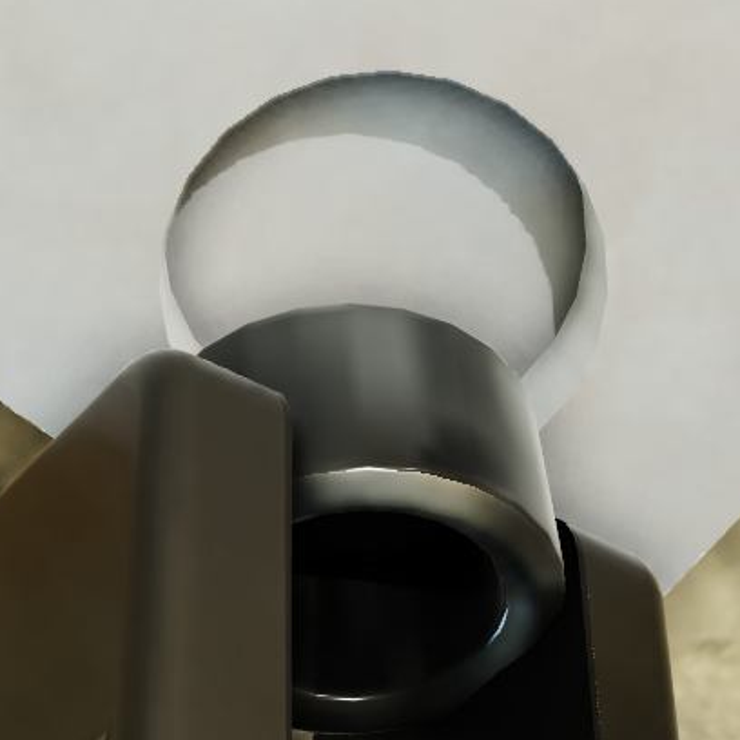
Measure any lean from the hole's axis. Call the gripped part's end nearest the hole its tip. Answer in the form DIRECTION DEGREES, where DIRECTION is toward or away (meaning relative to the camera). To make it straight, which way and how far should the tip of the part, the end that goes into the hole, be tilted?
away 20.0
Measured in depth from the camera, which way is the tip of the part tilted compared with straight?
Toward the camera
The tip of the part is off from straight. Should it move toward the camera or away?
away
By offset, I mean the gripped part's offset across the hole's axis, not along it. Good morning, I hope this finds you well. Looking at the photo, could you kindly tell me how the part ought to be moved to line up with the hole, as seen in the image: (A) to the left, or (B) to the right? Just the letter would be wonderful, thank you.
B
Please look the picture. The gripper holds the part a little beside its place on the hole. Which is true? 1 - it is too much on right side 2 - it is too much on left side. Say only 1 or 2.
2
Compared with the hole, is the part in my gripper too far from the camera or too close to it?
It's too far from the camera.
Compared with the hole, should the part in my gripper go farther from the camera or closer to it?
It should go closer to the camera.
